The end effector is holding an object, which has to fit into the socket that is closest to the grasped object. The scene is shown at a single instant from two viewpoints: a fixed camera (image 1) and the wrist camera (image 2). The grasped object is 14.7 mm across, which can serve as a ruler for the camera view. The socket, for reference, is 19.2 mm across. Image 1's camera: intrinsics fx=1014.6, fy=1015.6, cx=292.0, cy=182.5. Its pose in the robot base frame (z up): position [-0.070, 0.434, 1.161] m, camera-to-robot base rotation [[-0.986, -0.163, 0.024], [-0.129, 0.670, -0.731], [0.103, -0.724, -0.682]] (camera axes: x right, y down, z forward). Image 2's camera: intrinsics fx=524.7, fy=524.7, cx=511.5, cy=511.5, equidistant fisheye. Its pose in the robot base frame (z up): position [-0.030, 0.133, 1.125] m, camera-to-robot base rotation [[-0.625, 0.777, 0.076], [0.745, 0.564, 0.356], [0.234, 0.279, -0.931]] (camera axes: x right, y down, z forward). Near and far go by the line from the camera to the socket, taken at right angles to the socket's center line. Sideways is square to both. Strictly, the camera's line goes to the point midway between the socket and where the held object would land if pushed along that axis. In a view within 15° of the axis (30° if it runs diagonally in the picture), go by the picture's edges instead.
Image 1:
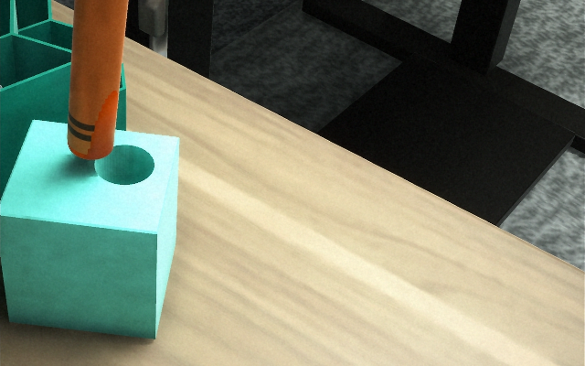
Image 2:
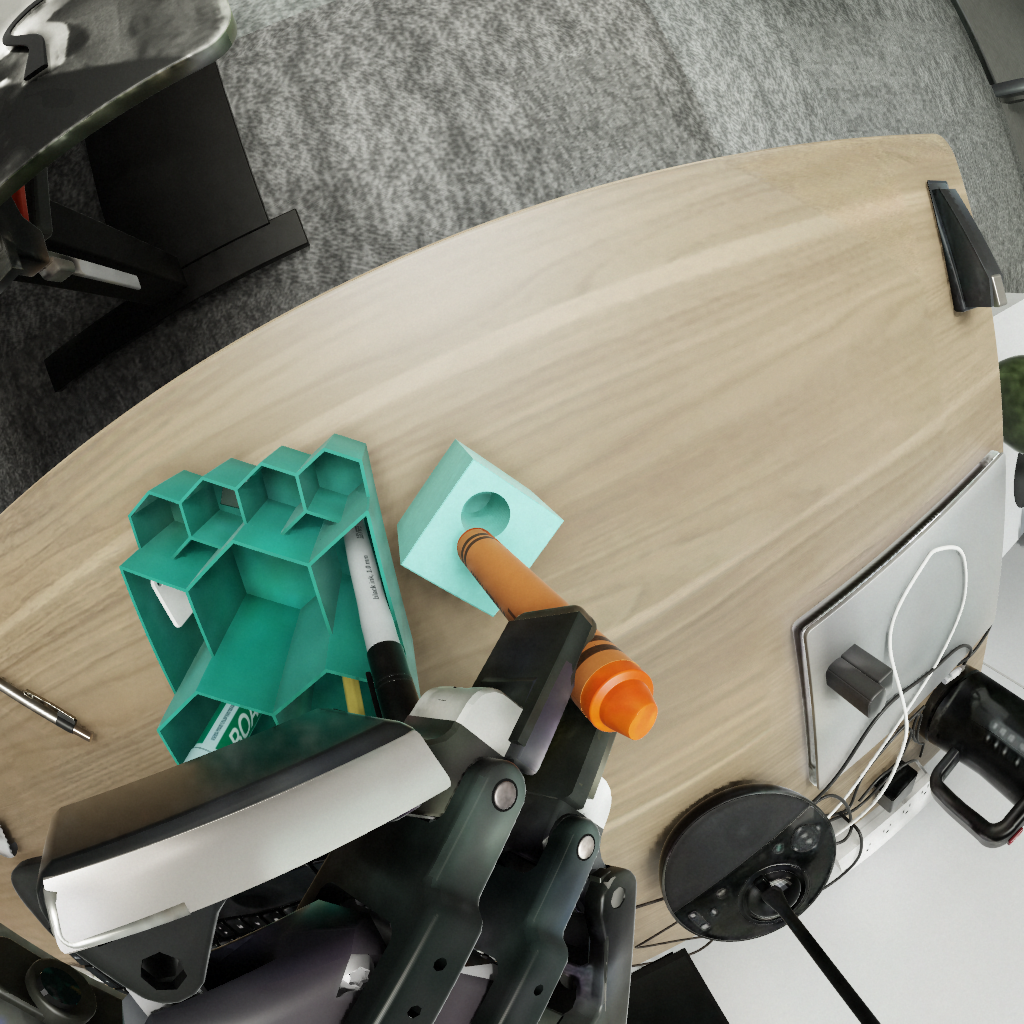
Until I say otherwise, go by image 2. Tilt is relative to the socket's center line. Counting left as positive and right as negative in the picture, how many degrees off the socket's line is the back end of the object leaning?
-6.2°

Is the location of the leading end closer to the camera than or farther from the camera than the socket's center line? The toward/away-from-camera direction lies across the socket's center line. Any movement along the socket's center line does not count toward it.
Farther

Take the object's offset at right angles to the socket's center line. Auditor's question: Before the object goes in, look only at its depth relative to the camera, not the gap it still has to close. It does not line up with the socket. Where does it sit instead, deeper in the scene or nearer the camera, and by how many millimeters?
Deeper in the scene, 6 mm

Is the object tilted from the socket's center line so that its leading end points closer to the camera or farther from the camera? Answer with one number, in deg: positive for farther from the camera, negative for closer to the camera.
0.2

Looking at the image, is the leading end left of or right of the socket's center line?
Left
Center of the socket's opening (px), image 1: [124, 164]
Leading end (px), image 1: [90, 144]
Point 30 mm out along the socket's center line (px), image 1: [123, 91]
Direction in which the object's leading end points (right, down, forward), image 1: [-0.20, 0.68, 0.71]
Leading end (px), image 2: [475, 545]
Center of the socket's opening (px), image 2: [485, 515]
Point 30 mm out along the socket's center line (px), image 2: [502, 541]
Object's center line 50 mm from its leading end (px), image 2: [520, 594]
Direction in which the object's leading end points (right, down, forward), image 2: [-0.32, -0.22, 0.92]
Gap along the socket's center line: 8 mm
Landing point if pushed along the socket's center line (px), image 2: [472, 539]
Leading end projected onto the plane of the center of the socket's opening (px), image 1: [91, 162]

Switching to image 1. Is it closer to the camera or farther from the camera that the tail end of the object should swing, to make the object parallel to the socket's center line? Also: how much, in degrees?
Farther, 3.8°

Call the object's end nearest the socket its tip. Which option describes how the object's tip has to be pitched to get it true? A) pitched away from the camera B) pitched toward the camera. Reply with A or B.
B

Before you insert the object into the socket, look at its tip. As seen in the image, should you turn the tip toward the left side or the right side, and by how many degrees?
The right side, 4.9 degrees

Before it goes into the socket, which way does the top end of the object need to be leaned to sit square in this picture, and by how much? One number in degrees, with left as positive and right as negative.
4.9°
